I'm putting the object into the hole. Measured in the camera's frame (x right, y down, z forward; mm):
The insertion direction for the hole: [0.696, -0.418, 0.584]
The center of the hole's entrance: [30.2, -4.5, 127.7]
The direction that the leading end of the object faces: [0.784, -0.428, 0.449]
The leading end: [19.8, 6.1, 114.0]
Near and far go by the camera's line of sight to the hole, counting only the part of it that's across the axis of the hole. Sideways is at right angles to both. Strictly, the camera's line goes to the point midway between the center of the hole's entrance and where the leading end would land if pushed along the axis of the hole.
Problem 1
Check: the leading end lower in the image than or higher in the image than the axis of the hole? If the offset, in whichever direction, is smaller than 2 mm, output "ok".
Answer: lower

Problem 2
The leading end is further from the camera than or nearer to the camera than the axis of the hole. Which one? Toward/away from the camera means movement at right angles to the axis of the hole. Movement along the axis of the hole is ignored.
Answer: nearer

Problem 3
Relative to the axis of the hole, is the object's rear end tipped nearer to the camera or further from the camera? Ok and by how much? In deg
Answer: 9 deg further
